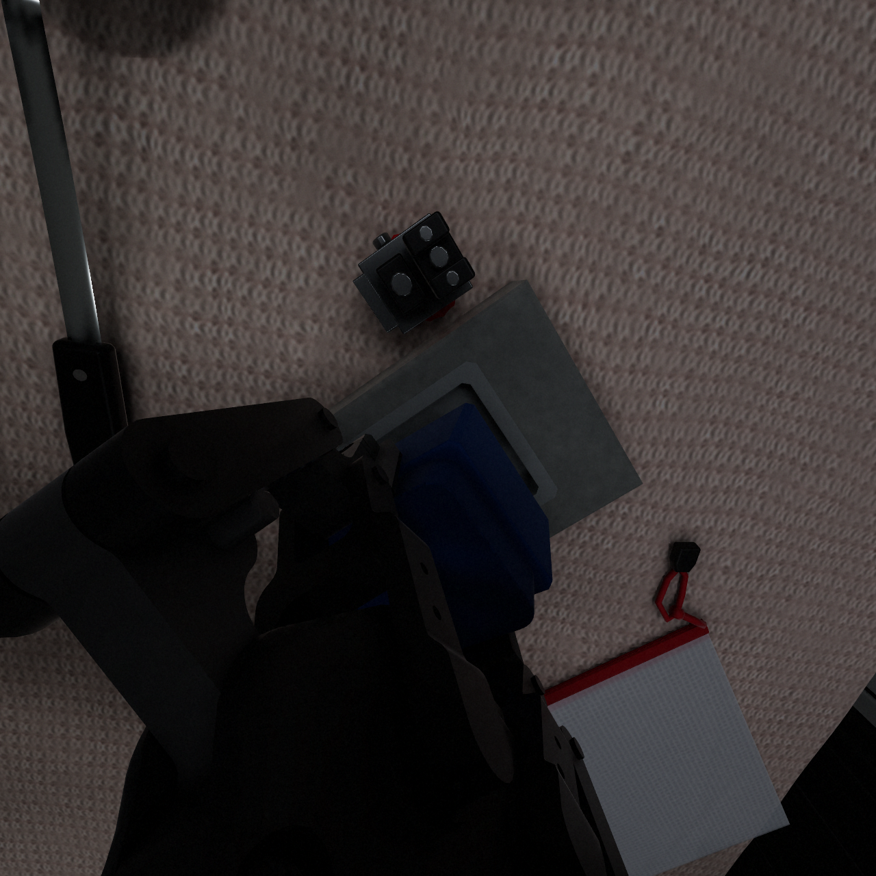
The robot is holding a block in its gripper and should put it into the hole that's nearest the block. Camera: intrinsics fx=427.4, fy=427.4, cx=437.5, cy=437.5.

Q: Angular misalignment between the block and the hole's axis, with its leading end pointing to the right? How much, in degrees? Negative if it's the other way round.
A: 14

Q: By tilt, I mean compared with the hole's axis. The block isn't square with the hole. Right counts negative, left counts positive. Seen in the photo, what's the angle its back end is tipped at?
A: 14°

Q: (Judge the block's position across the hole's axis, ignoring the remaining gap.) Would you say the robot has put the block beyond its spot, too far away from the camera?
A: Yes

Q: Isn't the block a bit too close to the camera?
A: No

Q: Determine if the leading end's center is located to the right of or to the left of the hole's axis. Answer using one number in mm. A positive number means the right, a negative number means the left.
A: -0.1

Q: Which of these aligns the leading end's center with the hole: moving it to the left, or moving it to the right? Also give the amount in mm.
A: 0.1 mm right

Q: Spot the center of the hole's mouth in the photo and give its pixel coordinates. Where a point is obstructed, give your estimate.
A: (444, 476)

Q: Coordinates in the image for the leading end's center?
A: (446, 495)

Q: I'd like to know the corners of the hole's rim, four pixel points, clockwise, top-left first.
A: (344, 462), (467, 379), (541, 490), (425, 560)

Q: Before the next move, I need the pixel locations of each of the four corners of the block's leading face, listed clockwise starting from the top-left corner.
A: (347, 470), (471, 398), (551, 522), (426, 575)

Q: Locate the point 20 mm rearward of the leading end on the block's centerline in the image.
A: (437, 523)

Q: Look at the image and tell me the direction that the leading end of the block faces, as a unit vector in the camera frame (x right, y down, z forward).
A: [0.20, -0.38, 0.91]

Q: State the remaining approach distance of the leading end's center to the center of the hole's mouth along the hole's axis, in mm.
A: 16.4 mm

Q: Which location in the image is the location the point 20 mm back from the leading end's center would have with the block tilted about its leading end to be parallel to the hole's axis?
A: (449, 521)

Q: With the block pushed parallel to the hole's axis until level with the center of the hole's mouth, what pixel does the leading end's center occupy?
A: (444, 479)

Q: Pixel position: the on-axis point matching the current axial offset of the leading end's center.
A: (446, 493)
